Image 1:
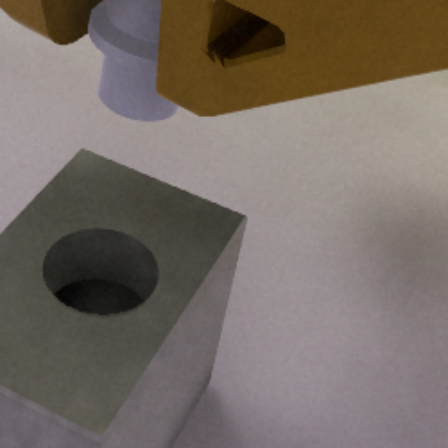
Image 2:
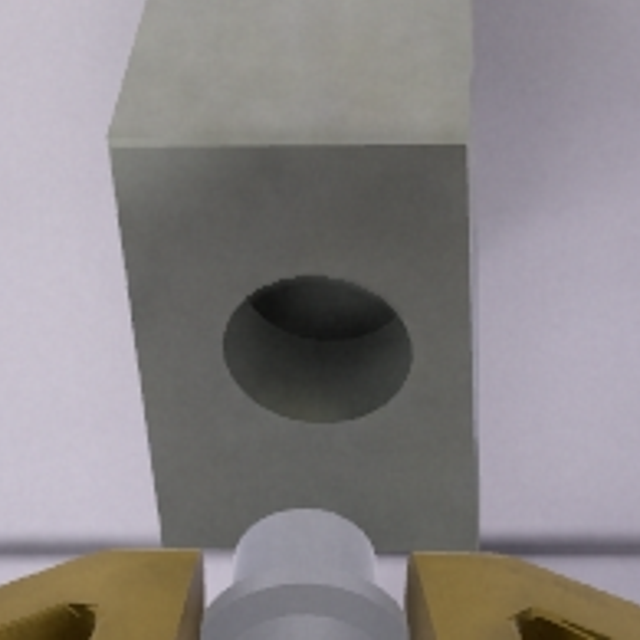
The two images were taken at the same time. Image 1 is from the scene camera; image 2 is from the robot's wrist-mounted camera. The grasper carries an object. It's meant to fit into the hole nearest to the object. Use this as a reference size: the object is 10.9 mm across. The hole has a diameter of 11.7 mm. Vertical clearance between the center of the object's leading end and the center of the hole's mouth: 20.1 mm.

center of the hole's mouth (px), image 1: (100, 269)
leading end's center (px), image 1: (139, 95)
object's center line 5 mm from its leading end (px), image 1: (150, 47)
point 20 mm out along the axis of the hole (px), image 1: (113, 109)
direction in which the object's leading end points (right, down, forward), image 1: [-0.26, 0.76, 0.59]
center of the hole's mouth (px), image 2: (317, 351)
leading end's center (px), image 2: (304, 564)
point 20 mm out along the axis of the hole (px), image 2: (291, 602)
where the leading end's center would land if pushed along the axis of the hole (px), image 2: (329, 314)
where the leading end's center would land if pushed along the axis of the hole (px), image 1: (122, 255)
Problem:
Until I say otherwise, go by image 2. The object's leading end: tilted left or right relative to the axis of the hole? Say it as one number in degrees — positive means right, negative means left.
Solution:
-3.8
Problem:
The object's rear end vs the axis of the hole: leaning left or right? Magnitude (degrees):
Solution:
3.8 deg right
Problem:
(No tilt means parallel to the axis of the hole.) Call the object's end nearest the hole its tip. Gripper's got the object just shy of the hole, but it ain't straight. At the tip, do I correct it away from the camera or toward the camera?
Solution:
Toward
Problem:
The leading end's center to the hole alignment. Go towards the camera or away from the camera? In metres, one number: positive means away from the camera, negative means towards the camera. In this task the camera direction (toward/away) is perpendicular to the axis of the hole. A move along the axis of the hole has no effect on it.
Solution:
0.0030
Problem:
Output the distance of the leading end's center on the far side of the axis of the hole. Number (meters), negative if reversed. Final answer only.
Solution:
-0.0030
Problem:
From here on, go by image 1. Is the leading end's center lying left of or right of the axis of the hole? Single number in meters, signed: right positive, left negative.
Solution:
0.0021
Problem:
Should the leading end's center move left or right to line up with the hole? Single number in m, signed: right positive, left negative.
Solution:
-0.0021
